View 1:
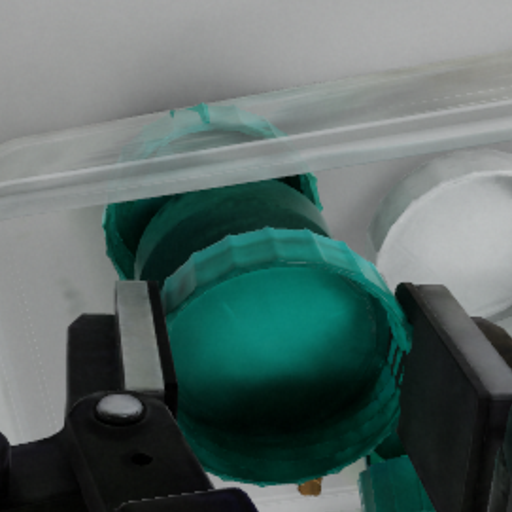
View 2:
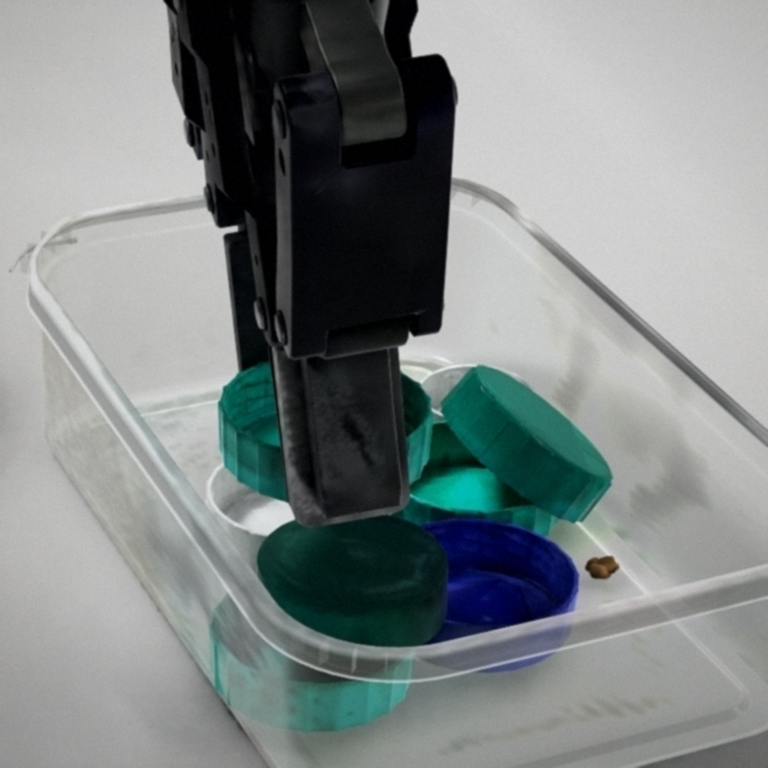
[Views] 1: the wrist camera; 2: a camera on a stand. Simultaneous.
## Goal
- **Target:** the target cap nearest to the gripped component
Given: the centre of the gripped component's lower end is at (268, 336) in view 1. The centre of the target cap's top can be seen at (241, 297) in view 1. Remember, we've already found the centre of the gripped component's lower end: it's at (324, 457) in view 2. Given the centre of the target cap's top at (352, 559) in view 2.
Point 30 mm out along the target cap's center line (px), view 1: (264, 394)
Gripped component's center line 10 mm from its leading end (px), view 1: (278, 372)
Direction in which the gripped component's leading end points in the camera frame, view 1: [0.01, -0.47, 0.88]
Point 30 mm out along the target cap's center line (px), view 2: (358, 426)
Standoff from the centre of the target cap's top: 23.2 mm
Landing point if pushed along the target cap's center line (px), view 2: (320, 559)
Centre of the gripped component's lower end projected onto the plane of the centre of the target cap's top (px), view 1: (249, 266)
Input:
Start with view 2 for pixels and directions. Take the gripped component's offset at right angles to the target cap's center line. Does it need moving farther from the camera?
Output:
Yes.
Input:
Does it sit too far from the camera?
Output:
No.
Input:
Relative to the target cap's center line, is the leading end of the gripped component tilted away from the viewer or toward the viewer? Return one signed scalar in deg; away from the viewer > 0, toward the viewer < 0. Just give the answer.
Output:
-1
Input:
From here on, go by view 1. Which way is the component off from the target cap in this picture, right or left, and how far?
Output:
Right, 2.7 mm
